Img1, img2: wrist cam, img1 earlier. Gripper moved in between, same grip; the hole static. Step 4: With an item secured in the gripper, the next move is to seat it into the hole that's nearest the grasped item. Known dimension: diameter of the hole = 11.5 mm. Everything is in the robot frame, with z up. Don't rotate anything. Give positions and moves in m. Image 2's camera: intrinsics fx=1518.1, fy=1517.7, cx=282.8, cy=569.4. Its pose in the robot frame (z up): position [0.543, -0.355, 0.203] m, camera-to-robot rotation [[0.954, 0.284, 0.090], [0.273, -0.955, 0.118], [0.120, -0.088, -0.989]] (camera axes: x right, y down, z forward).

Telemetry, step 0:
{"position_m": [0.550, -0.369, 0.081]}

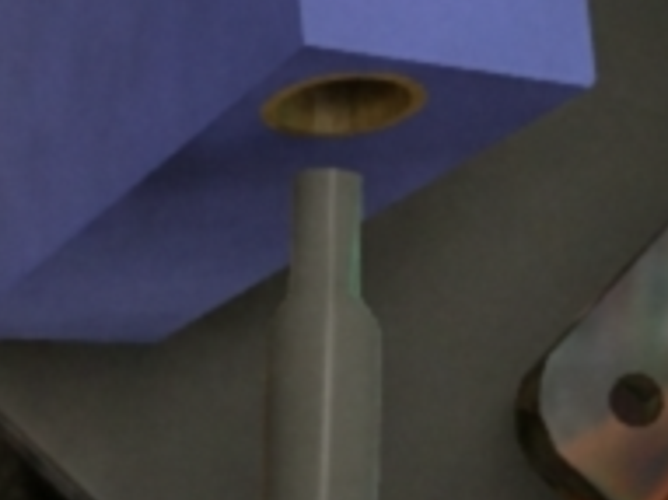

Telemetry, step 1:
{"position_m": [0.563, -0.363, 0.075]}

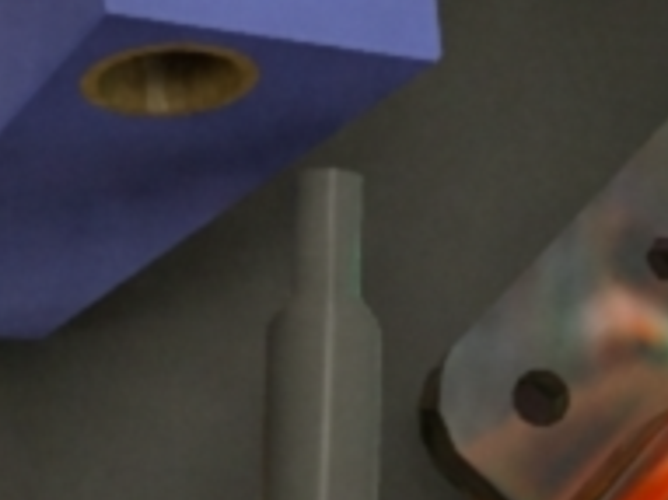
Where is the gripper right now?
[0.563, -0.363, 0.075]
